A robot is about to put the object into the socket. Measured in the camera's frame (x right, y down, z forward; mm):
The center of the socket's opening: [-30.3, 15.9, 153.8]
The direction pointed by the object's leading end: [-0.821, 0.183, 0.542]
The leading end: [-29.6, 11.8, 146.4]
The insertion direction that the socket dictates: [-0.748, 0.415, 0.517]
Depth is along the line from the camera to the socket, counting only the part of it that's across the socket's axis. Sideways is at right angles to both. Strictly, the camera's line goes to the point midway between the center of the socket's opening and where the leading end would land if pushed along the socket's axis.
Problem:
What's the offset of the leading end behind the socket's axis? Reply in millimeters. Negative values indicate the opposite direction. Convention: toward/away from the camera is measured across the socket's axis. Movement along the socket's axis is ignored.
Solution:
-5
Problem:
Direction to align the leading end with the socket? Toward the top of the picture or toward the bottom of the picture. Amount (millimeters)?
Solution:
Down, 3 mm
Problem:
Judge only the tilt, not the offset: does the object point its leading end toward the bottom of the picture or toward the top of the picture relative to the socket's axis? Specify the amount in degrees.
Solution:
Up, 14°
